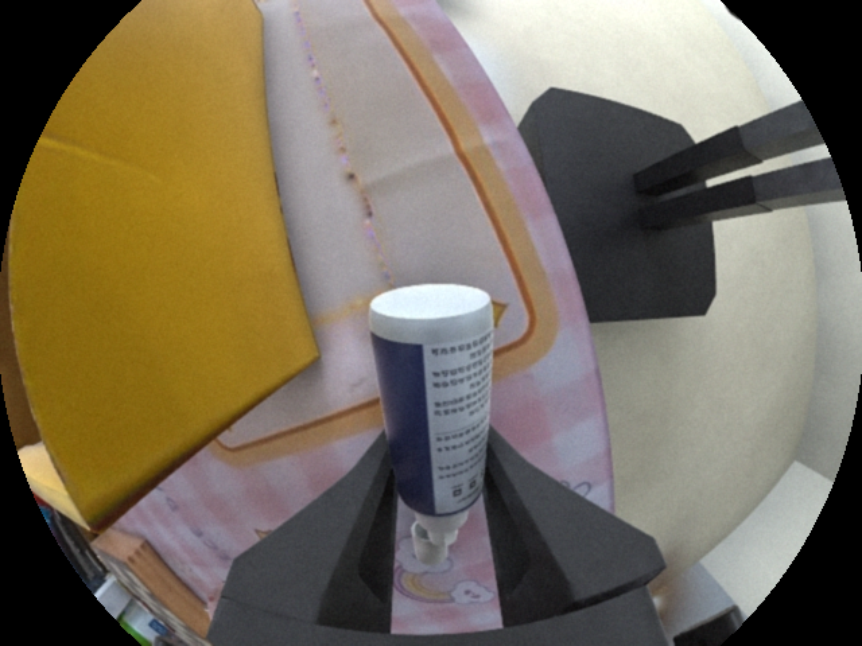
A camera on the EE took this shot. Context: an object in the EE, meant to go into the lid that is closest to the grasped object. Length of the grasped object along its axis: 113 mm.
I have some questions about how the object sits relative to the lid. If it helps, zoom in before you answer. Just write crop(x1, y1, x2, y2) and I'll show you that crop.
crop(360, 420, 530, 590)
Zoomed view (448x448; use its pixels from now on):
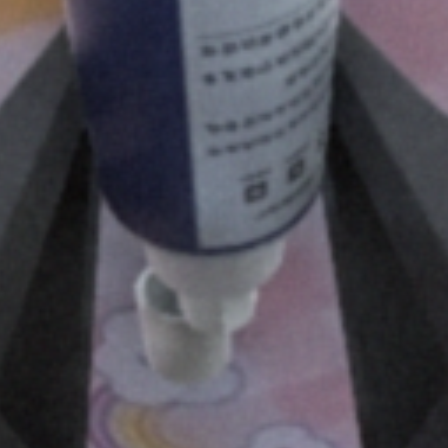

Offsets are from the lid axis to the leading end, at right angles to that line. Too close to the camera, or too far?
Too close.

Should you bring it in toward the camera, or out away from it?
Out away from it

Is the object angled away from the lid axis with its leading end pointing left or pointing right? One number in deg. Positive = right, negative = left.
1

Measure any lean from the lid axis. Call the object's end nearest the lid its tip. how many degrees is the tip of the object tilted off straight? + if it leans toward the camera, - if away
-14°

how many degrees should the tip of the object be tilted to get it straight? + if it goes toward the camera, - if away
+14°
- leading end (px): (218, 302)
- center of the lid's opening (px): (183, 287)
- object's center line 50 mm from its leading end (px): (209, 132)
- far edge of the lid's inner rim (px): (182, 260)
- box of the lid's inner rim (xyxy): [143, 261, 224, 315]
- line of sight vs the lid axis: 43°
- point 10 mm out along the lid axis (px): (181, 252)
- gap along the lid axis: 4.7 mm
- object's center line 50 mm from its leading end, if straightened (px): (209, 77)
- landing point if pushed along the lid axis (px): (218, 318)
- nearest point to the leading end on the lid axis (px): (182, 271)
